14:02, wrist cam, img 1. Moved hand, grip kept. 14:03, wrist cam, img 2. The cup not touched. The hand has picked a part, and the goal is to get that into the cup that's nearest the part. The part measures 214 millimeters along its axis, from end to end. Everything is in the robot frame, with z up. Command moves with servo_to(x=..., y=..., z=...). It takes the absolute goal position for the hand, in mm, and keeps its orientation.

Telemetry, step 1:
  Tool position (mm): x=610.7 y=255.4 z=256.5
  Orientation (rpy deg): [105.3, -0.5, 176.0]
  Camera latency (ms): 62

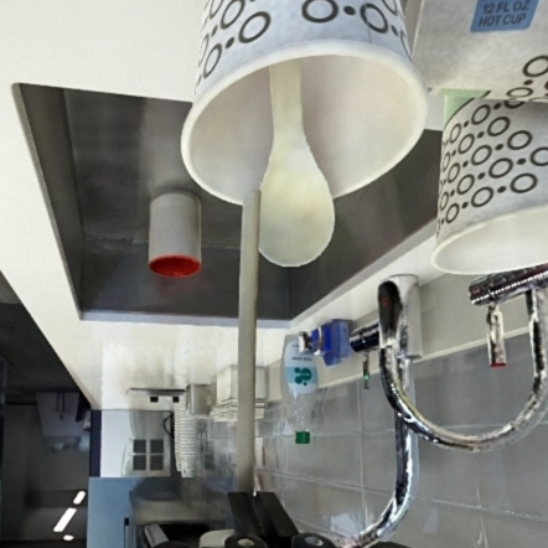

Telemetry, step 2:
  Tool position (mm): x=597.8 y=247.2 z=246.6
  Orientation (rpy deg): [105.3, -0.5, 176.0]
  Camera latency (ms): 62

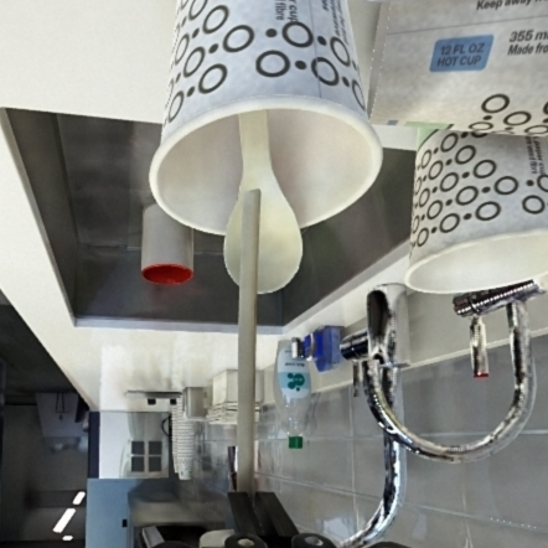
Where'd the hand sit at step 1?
x=610.7 y=255.4 z=256.5
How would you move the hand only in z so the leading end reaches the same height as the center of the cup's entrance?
servo_to(x=597.8, y=247.2, z=244.3)
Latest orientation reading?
[105.3, -0.5, 176.0]
